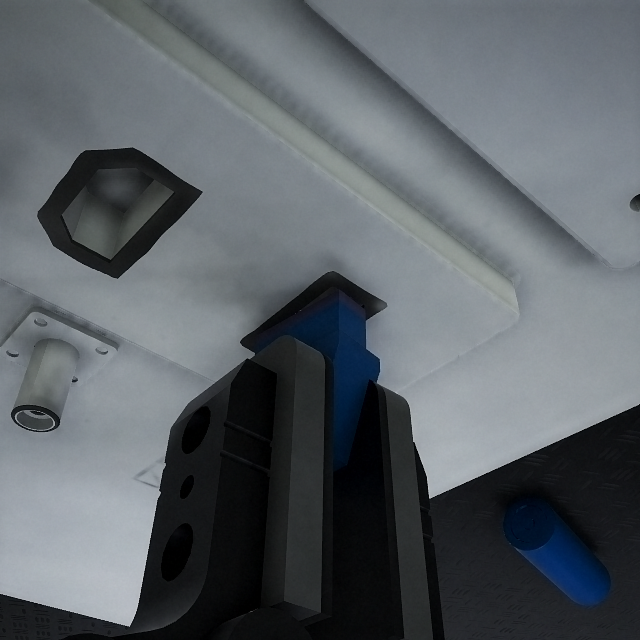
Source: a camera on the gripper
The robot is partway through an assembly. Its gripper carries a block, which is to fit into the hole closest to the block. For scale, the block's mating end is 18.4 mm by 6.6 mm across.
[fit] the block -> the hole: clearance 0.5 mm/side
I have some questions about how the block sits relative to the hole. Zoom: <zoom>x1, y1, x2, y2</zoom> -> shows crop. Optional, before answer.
<zoom>180, 180, 390, 390</zoom>
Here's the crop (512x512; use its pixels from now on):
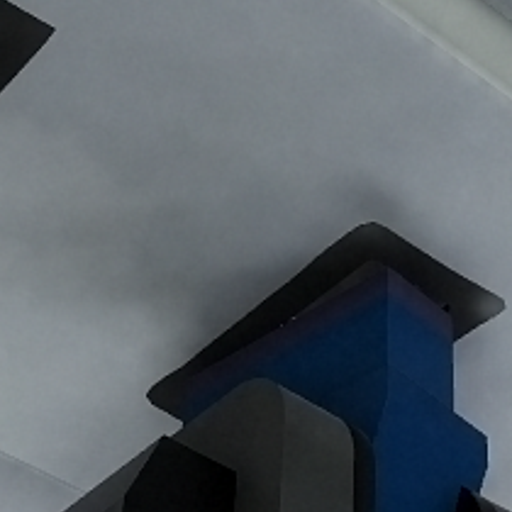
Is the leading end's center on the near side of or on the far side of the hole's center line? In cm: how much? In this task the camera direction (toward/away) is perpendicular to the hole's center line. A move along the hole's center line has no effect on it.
Near side, 0.19 cm
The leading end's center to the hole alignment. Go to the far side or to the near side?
Far side
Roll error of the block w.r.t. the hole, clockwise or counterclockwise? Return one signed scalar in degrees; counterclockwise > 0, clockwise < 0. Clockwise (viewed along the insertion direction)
-7
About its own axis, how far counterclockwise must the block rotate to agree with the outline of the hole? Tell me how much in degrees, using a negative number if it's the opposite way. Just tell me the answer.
7
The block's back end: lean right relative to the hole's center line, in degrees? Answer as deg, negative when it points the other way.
-1
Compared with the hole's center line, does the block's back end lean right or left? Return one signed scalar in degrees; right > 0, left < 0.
-1
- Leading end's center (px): x=316, y=349
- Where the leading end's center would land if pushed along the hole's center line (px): x=316, y=335
